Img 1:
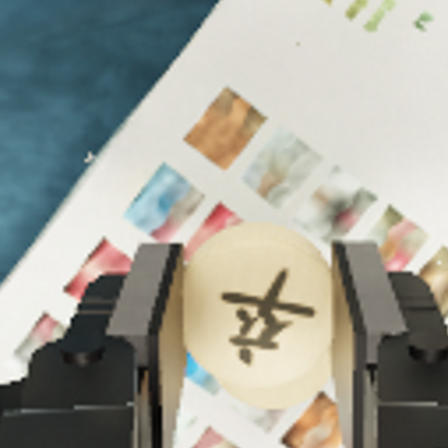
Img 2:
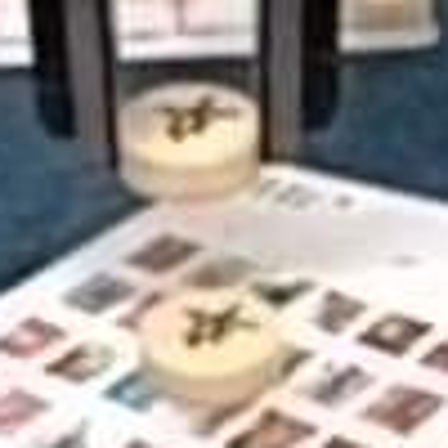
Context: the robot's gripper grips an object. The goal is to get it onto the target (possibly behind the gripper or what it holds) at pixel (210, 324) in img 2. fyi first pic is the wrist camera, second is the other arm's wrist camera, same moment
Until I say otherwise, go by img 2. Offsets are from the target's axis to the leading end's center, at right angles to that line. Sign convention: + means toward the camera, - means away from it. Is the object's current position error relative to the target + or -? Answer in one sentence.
The error is -.
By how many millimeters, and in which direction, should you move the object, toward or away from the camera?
16.8 mm toward the camera
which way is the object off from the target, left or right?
left
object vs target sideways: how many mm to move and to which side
2.5 mm, right
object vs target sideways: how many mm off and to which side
2.5 mm, left
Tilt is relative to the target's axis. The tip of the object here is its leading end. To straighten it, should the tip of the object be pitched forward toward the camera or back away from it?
The tip should be pitched forward toward the camera.
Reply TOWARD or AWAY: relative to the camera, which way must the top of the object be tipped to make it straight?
AWAY
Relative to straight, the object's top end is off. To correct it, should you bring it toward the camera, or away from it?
away
